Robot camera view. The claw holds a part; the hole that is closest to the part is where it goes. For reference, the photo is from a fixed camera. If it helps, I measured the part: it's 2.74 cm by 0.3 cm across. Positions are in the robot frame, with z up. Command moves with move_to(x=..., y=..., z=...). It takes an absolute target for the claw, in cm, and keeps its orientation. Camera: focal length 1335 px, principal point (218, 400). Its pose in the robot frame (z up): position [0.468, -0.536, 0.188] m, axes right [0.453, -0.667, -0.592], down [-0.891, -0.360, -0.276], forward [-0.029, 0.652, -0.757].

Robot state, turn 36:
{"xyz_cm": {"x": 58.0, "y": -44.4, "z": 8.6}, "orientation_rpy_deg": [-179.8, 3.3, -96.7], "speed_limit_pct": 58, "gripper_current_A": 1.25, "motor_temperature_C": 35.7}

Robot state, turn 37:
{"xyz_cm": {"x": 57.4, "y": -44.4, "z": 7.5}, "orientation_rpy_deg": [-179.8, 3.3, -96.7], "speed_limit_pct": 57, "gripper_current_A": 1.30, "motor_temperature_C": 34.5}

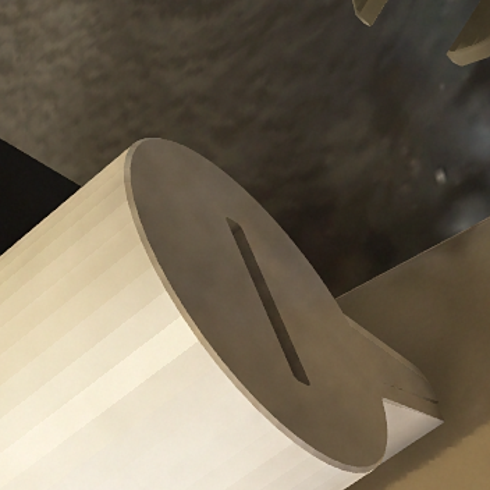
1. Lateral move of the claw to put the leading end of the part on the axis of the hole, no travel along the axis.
move_to(x=57.2, y=-44.7, z=5.6)
